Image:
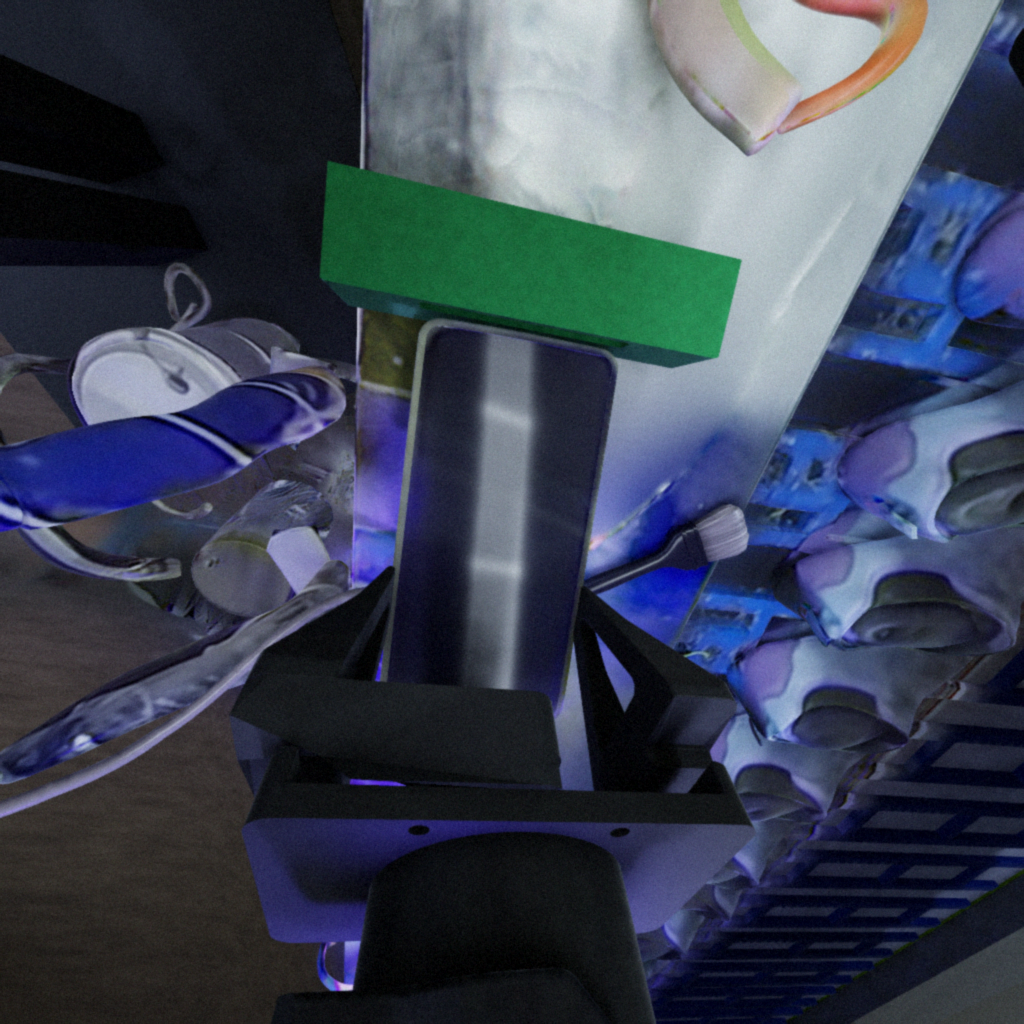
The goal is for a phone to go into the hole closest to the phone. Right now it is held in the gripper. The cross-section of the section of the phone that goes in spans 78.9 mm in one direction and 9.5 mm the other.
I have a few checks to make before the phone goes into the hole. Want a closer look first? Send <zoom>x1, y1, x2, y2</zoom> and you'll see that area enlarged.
<zoom>260, 180, 820, 740</zoom>
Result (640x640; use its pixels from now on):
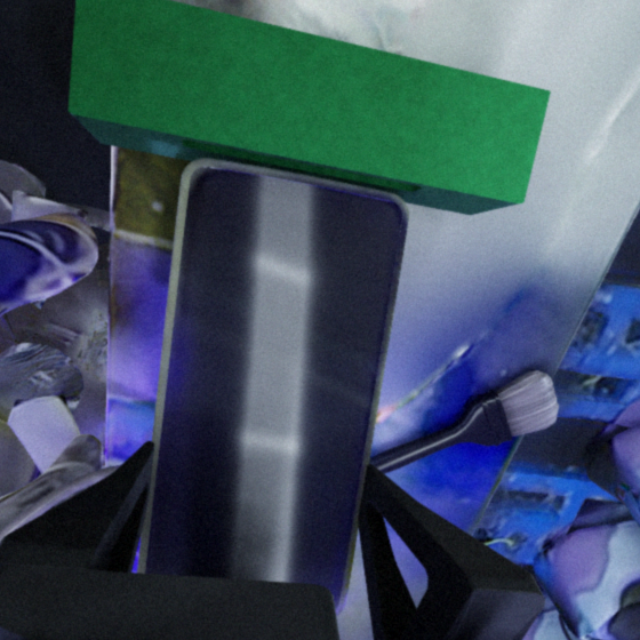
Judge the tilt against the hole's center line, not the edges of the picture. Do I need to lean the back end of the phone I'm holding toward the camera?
No.
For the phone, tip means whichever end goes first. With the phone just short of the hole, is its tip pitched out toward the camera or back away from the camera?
Back away from the camera
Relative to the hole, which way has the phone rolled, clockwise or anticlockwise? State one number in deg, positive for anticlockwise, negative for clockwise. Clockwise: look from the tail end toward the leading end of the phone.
-1.3
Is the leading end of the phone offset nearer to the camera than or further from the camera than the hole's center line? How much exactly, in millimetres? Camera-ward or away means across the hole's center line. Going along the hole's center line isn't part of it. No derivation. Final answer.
6.3 mm further
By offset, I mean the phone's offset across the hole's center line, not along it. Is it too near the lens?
No
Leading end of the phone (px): x=301, y=176
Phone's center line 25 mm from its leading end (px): x=291, y=251
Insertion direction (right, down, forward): [0.16, -0.97, -0.19]
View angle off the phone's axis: 75.4°
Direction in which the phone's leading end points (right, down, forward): [0.14, -0.98, -0.13]
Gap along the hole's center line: 1.9 mm
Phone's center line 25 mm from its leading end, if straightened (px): x=289, y=251
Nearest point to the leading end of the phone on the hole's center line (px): x=302, y=173
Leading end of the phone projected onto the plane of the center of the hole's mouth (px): x=302, y=171
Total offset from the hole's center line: 6.3 mm
